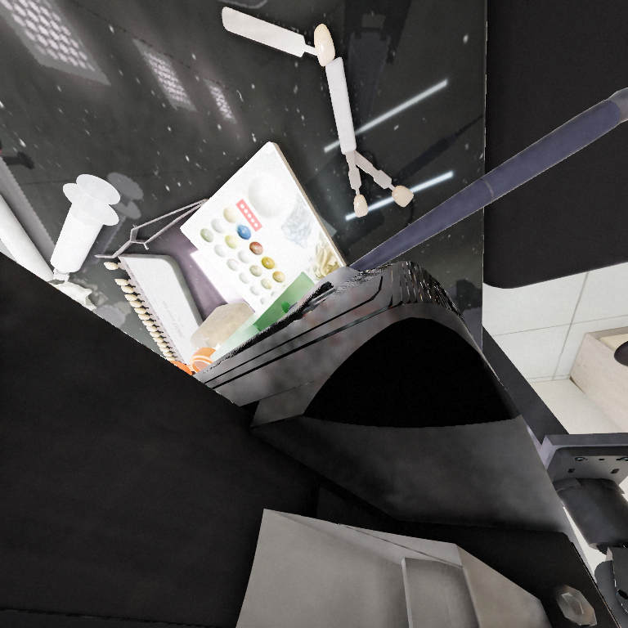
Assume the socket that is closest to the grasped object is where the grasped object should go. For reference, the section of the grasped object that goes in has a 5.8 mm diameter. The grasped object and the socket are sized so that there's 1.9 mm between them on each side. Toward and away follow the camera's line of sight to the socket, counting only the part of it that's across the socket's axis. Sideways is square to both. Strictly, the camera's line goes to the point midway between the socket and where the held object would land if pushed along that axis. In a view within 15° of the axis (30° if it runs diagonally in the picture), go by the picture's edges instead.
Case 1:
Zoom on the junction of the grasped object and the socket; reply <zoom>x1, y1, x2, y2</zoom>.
<zoom>240, 270, 340, 370</zoom>
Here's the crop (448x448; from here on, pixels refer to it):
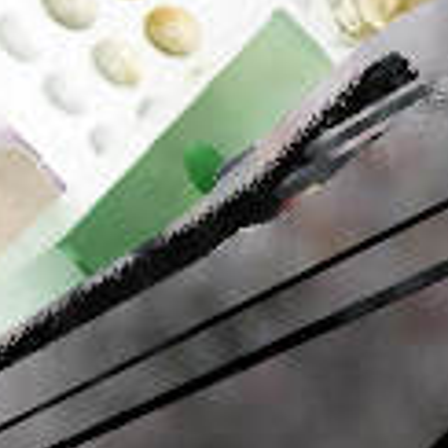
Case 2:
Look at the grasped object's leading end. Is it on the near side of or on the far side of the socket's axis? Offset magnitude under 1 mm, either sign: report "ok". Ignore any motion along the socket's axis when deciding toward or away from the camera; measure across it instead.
near side
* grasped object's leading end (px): [223, 187]
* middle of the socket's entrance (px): [212, 174]
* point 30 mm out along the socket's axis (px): [387, 47]
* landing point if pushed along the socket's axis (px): [204, 201]
